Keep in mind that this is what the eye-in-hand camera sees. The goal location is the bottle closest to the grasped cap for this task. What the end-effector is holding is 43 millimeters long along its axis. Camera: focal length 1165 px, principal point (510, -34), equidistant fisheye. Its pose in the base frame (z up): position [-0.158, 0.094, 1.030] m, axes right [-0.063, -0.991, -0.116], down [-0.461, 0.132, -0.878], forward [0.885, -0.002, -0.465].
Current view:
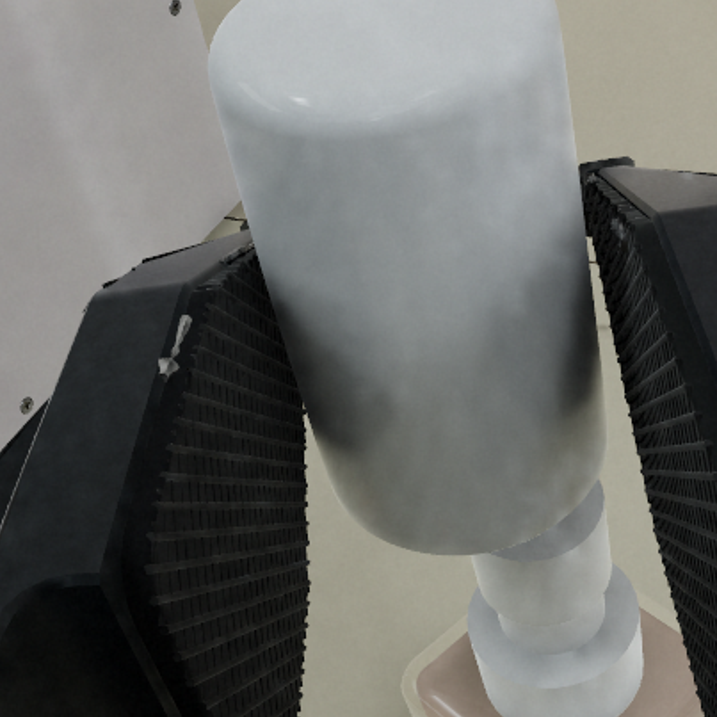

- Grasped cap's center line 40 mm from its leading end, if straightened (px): (380, 48)

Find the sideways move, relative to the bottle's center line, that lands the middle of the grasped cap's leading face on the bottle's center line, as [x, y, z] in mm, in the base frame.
[6.4, -4.1, 0.0]
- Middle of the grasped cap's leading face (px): (466, 444)

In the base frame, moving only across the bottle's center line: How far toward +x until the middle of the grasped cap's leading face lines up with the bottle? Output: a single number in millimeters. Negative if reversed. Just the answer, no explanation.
6
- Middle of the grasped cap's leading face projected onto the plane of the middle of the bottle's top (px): (493, 555)
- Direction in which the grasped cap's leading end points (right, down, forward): [0.11, 0.89, 0.44]

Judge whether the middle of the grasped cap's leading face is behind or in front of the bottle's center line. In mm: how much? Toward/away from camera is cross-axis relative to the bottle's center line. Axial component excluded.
In front, 6 mm

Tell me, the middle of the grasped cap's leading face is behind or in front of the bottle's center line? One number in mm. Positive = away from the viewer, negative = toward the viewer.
-6

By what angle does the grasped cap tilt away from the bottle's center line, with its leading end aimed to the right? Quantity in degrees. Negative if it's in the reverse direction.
0
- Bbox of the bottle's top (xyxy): [458, 442, 603, 557]
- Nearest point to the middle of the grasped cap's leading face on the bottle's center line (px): (510, 383)

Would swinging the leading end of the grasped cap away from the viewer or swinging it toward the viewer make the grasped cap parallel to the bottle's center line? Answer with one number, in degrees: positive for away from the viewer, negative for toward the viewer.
1
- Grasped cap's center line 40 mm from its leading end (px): (382, 40)

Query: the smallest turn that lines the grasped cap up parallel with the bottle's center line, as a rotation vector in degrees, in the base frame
[0, -1, 0]

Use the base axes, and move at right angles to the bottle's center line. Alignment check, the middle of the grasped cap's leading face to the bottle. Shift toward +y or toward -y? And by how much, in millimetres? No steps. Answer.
-y, 4 mm
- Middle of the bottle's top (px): (530, 497)

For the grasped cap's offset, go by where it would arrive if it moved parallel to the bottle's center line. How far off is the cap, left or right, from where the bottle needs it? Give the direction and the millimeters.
5 mm left
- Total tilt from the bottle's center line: 1°
